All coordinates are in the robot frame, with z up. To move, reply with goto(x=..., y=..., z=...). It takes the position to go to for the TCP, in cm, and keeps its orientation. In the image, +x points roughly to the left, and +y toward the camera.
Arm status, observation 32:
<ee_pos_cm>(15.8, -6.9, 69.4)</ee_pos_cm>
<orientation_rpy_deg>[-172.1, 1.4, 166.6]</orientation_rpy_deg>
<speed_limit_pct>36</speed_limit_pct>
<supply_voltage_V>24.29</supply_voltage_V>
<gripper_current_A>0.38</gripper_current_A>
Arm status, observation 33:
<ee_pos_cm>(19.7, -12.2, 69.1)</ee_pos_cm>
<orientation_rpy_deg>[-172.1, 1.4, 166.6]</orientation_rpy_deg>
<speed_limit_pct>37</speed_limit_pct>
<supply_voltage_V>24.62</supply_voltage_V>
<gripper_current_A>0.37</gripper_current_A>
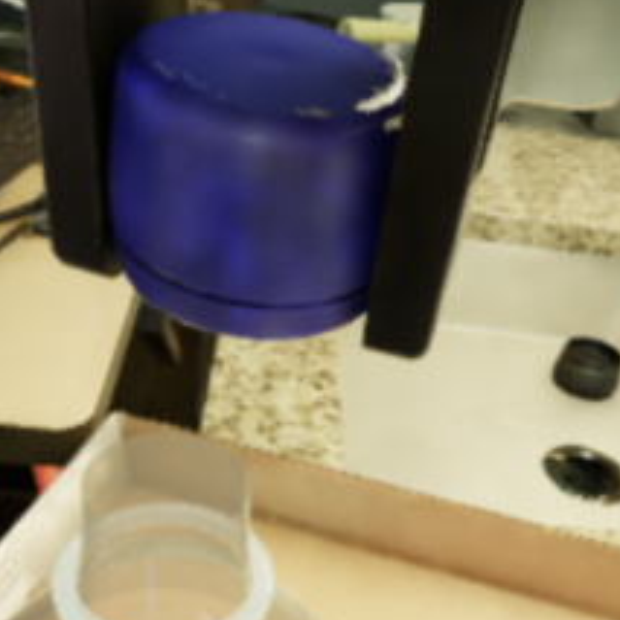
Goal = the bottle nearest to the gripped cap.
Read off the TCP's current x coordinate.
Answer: 19.7 cm

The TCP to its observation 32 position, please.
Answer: goto(x=15.8, y=-6.9, z=69.4)

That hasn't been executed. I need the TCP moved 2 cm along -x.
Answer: goto(x=17.7, y=-12.2, z=69.1)

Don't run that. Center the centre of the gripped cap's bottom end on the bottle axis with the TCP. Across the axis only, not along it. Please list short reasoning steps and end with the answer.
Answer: Now at (19.7, -12.2, 69.1)
Move by (0.9, -0.2, 0.0)
x: 19.7 + 0.9 = 20.6
y: -12.2 - 0.2 = -12.4
z: 69.1 + 0.0 = 69.1
Answer: goto(x=20.6, y=-12.4, z=69.1)
